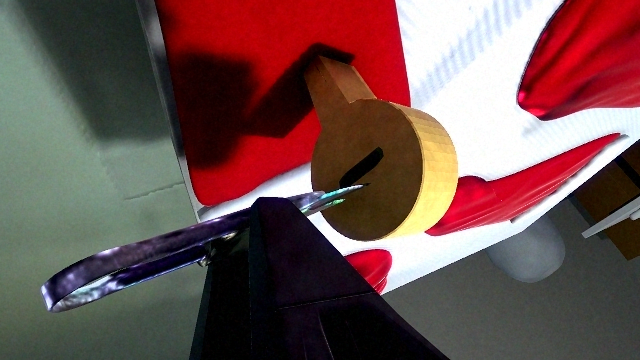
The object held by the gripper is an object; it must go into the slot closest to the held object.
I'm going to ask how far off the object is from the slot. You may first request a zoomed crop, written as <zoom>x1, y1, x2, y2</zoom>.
<zoom>270, 100, 450, 280</zoom>
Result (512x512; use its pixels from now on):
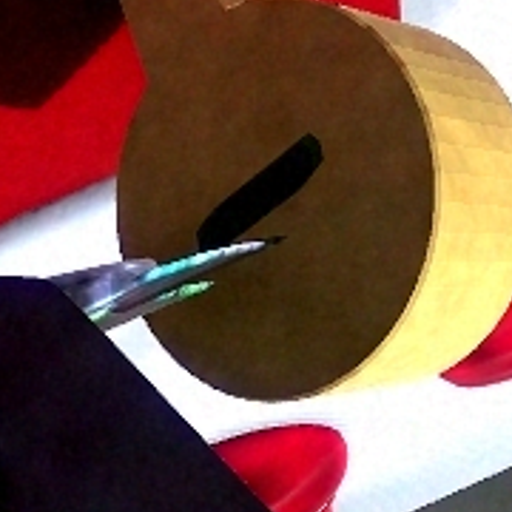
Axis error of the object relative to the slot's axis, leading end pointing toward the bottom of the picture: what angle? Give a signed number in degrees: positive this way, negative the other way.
-11.2
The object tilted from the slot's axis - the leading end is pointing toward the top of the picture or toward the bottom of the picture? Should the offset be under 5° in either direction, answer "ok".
up
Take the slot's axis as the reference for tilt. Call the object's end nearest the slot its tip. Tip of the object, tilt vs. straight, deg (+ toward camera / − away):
-4.8°
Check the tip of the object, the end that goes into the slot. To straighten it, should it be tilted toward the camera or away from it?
Toward the camera
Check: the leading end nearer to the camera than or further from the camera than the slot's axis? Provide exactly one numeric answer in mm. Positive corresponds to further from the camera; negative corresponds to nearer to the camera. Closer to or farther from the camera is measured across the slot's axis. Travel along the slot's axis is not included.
-4.5
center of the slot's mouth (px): (257, 198)
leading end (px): (254, 257)
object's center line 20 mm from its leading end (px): (163, 289)
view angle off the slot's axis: 38.3°
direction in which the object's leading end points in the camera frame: [0.62, -0.17, 0.76]
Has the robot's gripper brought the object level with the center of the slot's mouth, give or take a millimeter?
no
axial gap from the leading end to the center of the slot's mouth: 5.8 mm
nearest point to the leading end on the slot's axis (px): (230, 196)
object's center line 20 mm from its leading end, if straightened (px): (152, 256)
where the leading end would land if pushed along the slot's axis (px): (280, 258)
